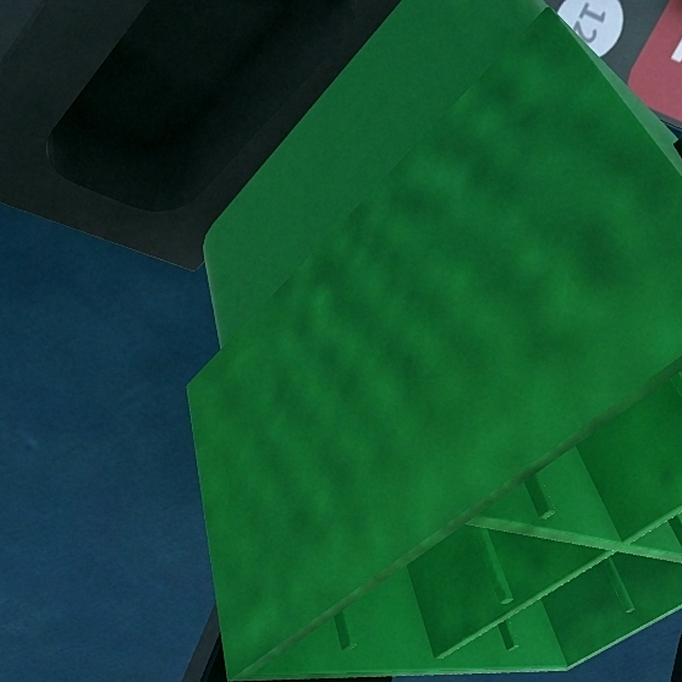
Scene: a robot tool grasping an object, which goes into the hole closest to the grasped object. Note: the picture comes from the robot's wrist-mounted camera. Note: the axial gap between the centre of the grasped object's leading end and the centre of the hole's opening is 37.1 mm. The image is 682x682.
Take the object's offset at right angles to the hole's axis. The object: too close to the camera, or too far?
Too close
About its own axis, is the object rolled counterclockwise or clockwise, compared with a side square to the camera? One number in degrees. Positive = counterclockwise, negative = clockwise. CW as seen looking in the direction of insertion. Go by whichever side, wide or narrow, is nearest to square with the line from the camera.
+29
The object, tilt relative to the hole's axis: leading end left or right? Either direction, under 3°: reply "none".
none
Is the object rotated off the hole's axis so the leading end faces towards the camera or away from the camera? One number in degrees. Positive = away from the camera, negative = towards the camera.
+5
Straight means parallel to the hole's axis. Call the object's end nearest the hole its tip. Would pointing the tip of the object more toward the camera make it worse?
No
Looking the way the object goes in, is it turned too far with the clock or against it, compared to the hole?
Against it
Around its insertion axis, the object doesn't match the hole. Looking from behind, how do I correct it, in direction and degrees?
Clockwise by 2°
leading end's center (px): (382, 161)
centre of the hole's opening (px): (199, 84)
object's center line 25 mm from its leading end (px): (435, 287)
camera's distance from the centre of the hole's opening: 14.4 cm
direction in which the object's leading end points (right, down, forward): [-0.29, -0.76, 0.58]
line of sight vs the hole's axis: 37°
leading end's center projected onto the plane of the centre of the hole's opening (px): (320, 6)
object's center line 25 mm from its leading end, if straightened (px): (437, 299)
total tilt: 5°
